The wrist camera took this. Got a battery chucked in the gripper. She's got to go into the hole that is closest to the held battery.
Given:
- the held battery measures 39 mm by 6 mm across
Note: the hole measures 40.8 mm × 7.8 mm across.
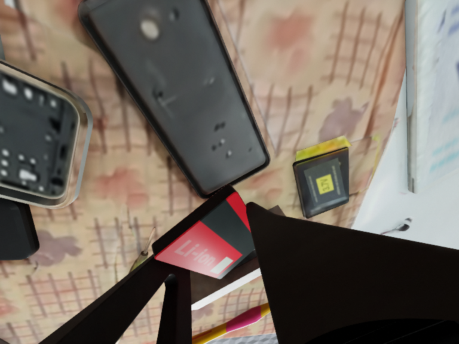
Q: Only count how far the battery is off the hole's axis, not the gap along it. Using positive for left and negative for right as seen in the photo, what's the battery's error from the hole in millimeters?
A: +3 mm
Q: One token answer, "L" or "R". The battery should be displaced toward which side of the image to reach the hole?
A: R
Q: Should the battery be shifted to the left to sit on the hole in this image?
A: No
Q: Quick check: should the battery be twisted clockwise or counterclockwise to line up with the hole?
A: clockwise
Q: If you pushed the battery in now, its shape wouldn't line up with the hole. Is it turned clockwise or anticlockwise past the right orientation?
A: It's turned anticlockwise past it.
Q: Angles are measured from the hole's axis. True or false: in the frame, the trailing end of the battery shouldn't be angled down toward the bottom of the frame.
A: False
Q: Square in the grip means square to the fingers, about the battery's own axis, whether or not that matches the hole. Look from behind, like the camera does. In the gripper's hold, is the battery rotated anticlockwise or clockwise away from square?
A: It's rotated anticlockwise by 17 degrees.
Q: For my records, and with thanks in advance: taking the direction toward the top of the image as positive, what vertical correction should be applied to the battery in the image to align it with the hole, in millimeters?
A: +2 mm
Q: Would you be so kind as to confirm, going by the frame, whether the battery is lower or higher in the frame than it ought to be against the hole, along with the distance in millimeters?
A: Lower, 2 mm
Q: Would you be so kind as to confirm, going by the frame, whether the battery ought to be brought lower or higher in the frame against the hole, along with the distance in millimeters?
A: Higher, 2 mm
